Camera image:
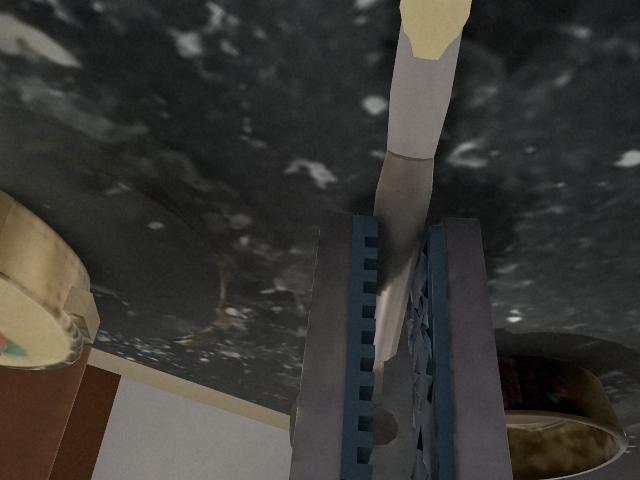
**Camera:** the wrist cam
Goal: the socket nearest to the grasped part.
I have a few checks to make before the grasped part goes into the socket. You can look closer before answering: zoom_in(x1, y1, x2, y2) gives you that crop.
zoom_in(300, 330, 450, 480)
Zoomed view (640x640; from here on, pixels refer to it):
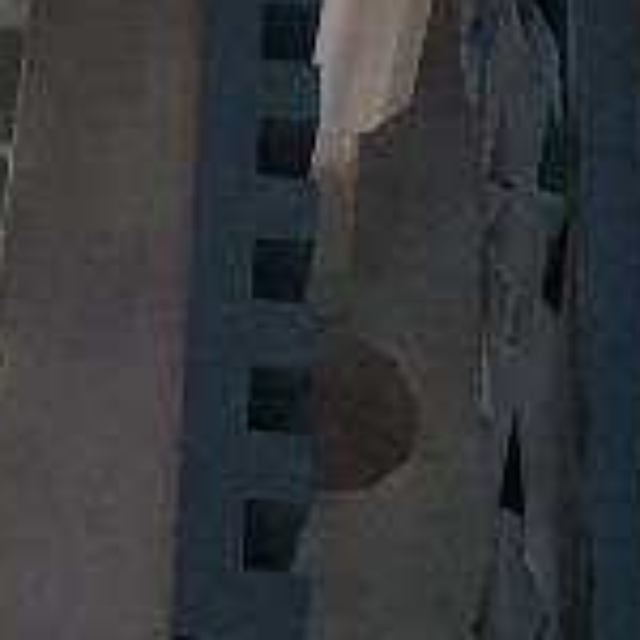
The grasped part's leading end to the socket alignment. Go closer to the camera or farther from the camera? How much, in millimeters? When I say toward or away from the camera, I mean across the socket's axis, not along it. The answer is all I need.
7 mm closer
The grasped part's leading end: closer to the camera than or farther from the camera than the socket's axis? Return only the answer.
farther
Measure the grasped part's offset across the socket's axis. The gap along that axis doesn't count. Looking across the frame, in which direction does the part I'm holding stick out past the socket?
To the left.
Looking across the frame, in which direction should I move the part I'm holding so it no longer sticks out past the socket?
To the right.
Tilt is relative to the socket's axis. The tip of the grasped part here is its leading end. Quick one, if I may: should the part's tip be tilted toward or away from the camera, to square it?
Away
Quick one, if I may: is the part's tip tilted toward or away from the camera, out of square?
Toward
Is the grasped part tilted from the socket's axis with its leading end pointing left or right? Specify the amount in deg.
2 deg right
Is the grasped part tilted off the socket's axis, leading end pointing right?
yes
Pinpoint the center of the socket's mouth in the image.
(331, 409)
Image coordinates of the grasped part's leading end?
(301, 256)
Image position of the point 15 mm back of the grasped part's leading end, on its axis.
(321, 137)
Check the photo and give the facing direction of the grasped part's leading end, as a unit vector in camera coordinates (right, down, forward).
[-0.01, 0.64, 0.76]
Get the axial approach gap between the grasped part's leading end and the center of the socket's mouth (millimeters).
4
